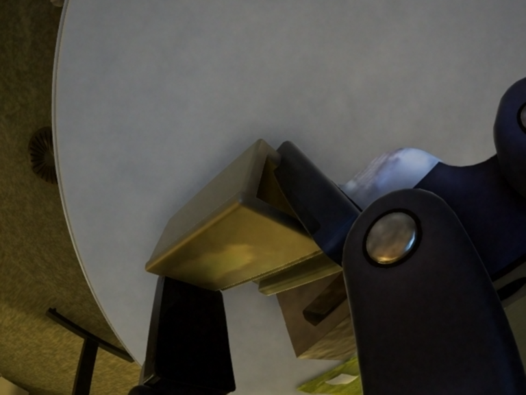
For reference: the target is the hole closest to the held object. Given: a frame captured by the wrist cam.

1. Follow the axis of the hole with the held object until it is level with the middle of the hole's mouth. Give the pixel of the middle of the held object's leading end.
(344, 285)
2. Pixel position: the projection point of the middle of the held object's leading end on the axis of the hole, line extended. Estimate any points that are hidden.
(310, 271)
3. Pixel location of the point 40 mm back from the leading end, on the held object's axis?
(205, 200)
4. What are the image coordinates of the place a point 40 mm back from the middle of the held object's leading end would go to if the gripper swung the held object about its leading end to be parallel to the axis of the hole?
(191, 225)
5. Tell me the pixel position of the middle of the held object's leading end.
(309, 272)
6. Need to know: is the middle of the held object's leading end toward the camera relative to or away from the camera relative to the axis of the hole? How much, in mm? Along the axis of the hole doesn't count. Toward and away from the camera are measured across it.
away, 0.2 mm
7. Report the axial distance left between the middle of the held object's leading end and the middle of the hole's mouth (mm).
17.7 mm
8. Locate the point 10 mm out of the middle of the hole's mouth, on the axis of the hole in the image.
(326, 277)
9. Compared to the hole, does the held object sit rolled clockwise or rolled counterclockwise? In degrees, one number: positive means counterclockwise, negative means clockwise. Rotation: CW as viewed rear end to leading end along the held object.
-24
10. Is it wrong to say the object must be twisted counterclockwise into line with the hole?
No
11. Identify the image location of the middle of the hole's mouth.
(345, 283)
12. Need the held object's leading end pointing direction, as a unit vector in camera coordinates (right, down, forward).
[0.72, 0.57, 0.39]
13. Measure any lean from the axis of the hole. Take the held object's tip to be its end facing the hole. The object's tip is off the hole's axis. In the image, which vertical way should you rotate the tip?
Up
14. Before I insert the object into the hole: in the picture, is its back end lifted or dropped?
Lifted
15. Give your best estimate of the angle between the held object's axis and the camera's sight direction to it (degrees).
49 degrees
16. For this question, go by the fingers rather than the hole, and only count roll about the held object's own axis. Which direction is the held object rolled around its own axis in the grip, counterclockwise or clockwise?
clockwise
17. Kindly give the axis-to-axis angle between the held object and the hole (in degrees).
10 degrees
